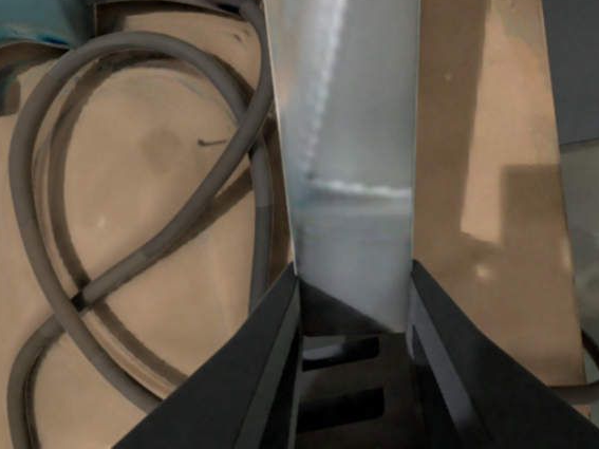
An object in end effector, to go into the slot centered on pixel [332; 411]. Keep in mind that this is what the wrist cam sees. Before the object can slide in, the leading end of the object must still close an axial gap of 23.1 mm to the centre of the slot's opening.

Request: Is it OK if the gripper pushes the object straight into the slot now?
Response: No. Swing the object's rear end 7.0° left and 19.4° away from the camera, pivoting on its leading end. Shift the object 11.0 mm left and 2.0 mm away from the camera. Then slide it straight in.

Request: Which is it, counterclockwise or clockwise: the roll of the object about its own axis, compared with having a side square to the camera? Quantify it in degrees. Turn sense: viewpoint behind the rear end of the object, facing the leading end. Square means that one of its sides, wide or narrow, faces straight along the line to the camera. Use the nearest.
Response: counterclockwise, 0.2°
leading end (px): x=355, y=318
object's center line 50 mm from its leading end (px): x=347, y=132
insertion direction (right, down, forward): [0.22, 0.97, 0.11]
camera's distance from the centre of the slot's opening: 12.7 cm
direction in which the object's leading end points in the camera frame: [0.04, 0.91, 0.41]
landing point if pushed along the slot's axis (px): x=375, y=402
